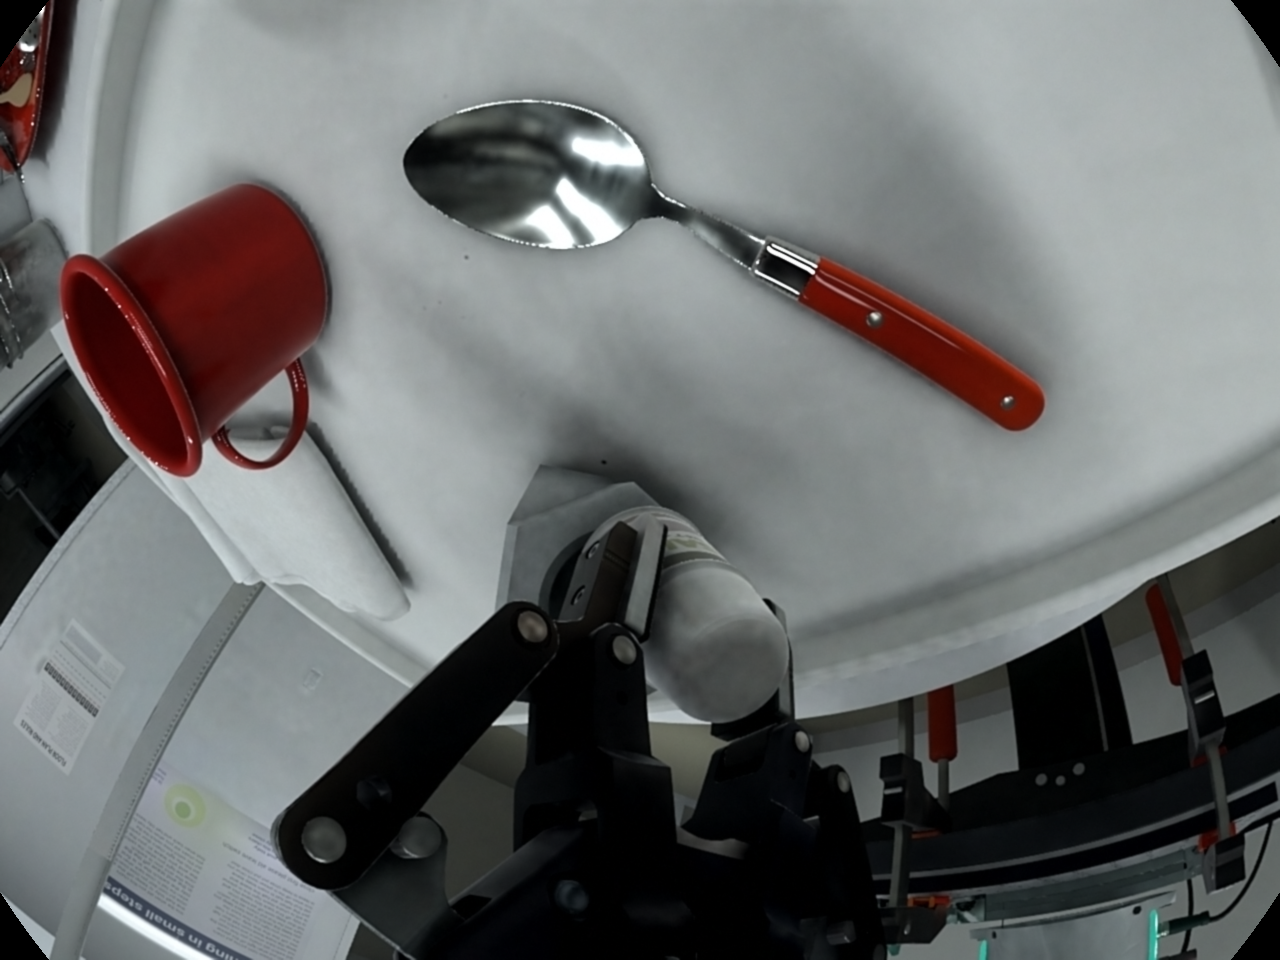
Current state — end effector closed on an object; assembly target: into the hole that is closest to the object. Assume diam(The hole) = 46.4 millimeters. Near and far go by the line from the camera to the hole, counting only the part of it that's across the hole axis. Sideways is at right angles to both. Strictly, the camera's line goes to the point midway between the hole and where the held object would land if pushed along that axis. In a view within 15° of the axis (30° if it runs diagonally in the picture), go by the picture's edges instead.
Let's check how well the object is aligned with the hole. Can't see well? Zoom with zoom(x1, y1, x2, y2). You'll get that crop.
zoom(500, 330, 890, 720)
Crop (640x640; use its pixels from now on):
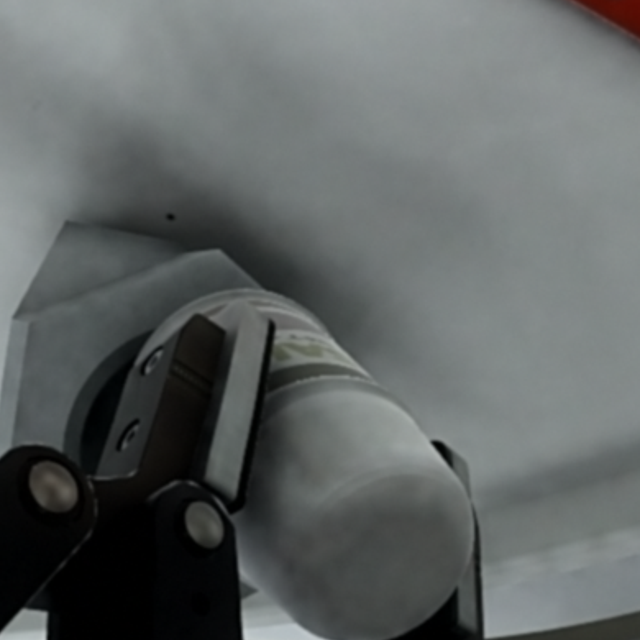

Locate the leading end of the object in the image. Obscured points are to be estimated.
(237, 399)

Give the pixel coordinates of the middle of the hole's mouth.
(189, 451)

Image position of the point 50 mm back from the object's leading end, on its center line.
(330, 500)

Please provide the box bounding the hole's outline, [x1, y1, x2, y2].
[80, 340, 289, 558]

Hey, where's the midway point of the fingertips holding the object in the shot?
(321, 406)

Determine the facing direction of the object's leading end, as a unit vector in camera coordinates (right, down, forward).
[-0.27, -0.14, 0.95]

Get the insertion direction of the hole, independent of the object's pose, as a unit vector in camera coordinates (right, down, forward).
[-0.38, 0.04, 0.92]

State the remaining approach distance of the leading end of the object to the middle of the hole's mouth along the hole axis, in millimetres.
5.4 mm

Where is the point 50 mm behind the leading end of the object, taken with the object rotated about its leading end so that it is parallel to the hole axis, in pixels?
(367, 436)

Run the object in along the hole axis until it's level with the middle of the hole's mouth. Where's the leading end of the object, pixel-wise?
(227, 396)

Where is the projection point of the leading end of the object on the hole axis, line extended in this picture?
(198, 456)

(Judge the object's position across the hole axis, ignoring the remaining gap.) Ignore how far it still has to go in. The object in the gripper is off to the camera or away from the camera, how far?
Away from the camera, 3.2 mm.

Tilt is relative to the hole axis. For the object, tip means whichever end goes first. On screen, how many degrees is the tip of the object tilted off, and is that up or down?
13°, up

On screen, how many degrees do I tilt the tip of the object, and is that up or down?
13°, down

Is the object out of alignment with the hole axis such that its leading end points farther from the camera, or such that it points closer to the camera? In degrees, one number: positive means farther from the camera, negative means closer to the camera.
2

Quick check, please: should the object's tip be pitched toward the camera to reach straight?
Yes

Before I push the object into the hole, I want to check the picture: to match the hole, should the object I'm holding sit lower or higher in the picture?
lower

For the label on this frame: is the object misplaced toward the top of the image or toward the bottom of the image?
Top

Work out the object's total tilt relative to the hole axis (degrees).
13°
